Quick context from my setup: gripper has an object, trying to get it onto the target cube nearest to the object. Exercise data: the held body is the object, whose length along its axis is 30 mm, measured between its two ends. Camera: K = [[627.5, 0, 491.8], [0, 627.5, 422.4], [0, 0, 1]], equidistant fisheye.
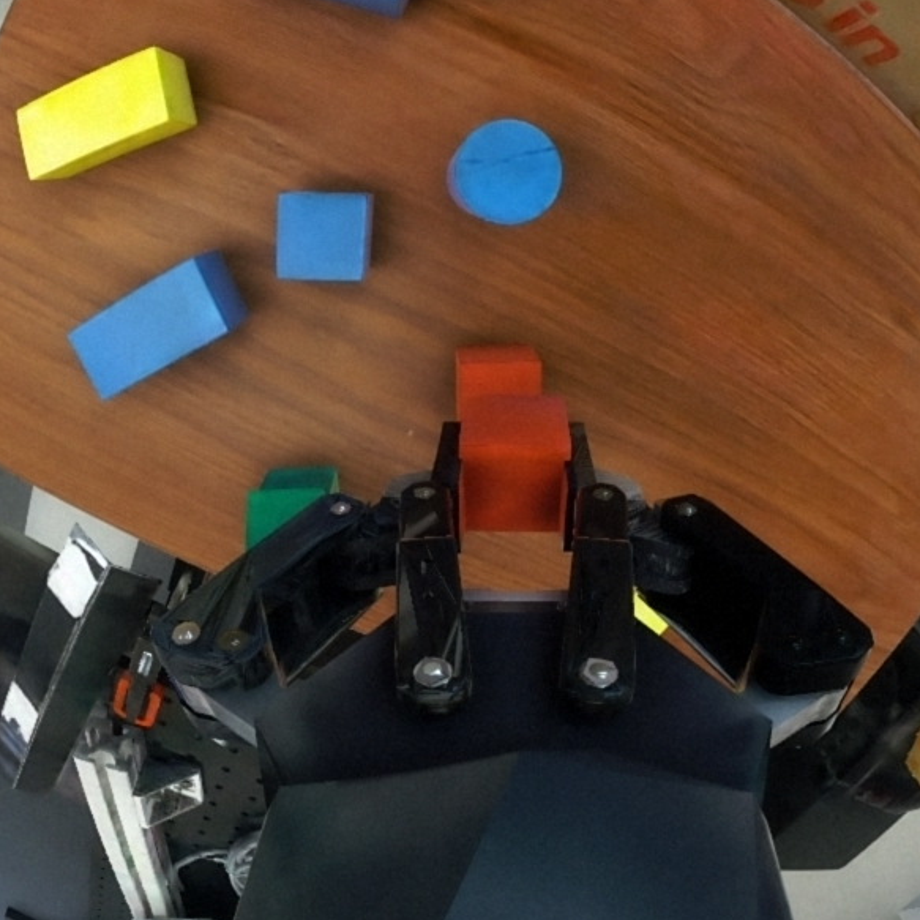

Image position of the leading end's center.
(513, 435)
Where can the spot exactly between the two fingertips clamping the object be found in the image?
(513, 450)
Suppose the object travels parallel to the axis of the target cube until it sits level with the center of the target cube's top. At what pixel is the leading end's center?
(502, 405)
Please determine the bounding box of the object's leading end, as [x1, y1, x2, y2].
[465, 392, 563, 474]
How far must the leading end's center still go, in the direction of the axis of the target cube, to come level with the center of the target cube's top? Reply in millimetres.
28 mm
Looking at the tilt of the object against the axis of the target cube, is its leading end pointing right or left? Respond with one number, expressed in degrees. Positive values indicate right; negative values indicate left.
10
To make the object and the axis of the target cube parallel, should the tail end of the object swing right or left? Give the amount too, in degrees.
Right, 10°
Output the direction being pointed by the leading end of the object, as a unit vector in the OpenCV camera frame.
[0.02, -0.49, 0.87]
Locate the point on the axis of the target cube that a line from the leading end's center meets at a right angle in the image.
(512, 433)
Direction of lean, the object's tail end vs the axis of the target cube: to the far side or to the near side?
Far side
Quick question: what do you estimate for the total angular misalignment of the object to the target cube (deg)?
11°
